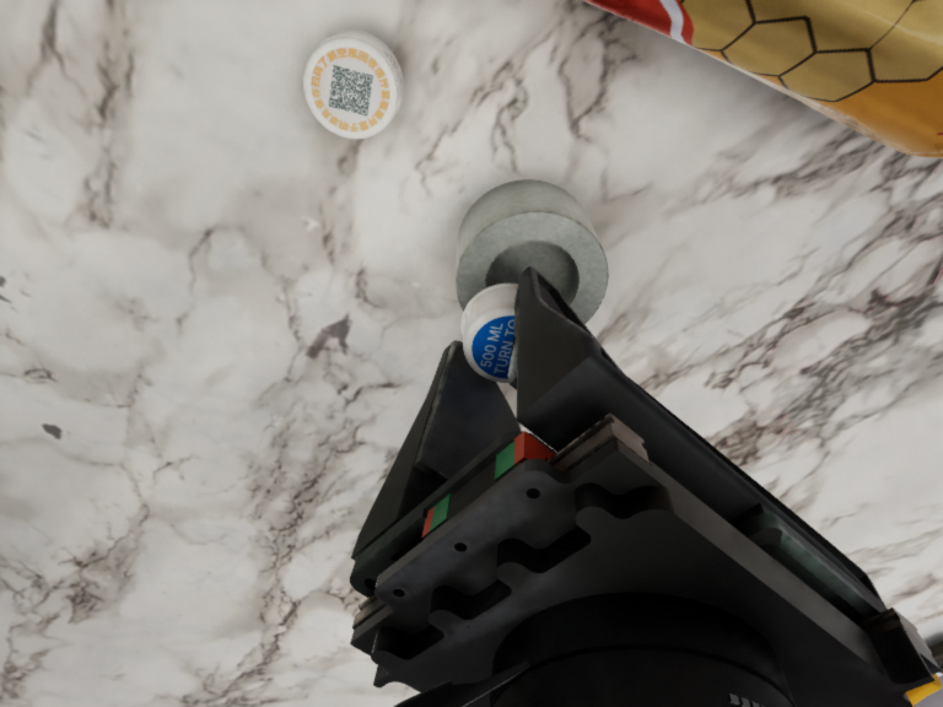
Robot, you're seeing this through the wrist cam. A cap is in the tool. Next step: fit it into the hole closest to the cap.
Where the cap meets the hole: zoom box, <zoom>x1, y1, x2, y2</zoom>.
<zoom>390, 200, 630, 440</zoom>
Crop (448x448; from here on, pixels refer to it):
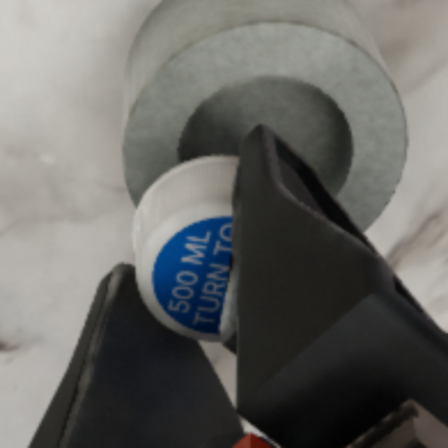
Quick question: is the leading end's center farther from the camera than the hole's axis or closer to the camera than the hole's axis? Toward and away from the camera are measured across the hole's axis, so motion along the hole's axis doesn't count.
farther
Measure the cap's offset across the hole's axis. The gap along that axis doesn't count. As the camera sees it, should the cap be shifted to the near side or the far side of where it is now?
the near side
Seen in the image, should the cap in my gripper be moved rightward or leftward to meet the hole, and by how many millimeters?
Rightward, 10.4 mm
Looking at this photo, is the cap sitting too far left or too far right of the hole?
It's sitting too far left.
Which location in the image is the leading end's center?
(218, 230)
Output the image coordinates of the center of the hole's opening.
(264, 157)
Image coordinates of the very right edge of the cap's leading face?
(304, 216)
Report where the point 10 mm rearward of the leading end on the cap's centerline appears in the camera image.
(222, 261)
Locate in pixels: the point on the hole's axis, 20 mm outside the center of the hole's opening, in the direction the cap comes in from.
(276, 213)
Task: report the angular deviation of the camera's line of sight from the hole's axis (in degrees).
29
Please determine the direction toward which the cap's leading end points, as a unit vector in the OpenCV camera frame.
[-0.01, -0.58, 0.81]
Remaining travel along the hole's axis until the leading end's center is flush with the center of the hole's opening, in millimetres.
9.3 mm
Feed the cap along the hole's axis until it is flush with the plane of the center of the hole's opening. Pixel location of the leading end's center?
(215, 204)
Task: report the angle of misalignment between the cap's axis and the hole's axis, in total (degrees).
1
